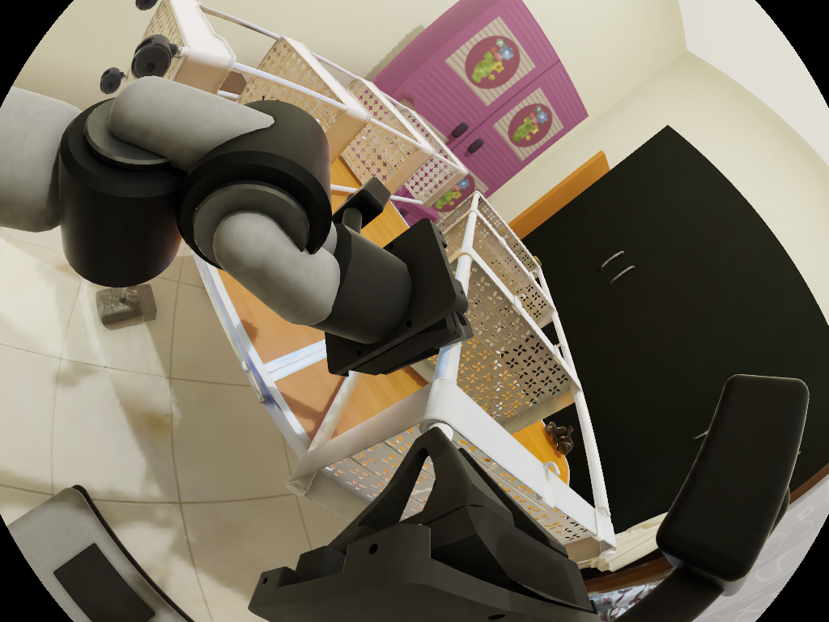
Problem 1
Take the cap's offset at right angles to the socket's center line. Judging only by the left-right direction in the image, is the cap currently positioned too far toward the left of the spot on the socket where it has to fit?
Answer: No

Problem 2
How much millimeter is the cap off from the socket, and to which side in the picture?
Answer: 3.3 mm to the right

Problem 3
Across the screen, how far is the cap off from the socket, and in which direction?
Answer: 3.3 mm to the right

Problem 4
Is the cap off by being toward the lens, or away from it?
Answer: Toward the lens, 4.2 mm.

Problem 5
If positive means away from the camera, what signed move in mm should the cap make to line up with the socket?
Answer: +4.2 mm
